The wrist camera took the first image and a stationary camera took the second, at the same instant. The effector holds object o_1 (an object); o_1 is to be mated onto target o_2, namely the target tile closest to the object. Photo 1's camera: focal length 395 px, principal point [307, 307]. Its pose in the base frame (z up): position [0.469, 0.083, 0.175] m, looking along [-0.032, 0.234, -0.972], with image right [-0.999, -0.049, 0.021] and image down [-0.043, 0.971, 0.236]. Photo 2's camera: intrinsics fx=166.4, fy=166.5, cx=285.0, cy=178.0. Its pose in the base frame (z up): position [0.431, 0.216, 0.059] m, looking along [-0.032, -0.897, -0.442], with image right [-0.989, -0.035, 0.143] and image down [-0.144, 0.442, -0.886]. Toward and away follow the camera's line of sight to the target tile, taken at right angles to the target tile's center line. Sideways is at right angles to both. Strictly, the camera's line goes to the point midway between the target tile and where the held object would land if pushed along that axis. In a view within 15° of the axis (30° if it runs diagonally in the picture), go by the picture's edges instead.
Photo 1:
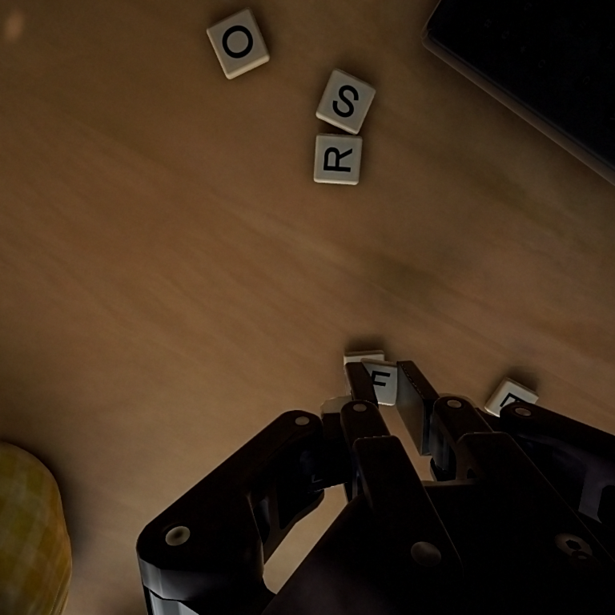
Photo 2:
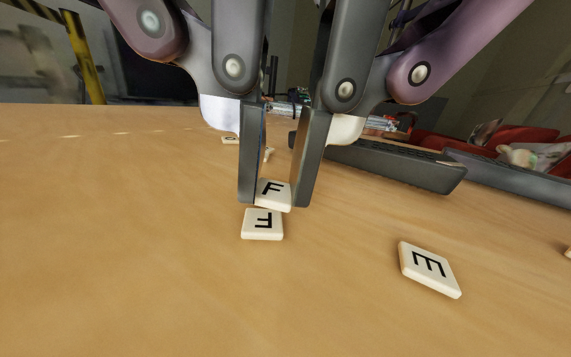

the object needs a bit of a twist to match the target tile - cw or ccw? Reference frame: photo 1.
ccw
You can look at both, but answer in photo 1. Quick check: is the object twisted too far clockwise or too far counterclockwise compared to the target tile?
clockwise
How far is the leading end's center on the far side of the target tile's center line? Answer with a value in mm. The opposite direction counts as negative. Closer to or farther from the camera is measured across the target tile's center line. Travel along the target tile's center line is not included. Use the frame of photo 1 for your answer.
0
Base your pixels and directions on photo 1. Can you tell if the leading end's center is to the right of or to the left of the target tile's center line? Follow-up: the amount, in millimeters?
4 mm right
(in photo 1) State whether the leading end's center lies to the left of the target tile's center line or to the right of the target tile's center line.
right
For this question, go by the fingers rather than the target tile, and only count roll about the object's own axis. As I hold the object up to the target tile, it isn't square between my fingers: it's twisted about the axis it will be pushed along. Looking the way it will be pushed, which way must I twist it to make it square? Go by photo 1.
Counterclockwise
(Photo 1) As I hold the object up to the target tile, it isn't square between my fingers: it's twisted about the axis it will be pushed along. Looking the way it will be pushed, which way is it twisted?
Clockwise
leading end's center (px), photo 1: [376, 379]
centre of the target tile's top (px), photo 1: [365, 372]
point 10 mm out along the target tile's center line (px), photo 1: [368, 381]
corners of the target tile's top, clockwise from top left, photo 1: [343, 354], [385, 351], [386, 389], [345, 392]
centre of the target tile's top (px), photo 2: [263, 219]
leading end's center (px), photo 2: [272, 196]
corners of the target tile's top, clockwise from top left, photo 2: [245, 206], [281, 208], [284, 235], [240, 233]
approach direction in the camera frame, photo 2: [-0.14, 0.89, 0.44]
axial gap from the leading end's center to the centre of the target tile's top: 12 mm
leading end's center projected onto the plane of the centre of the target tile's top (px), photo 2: [270, 217]
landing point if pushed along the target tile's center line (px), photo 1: [371, 368]
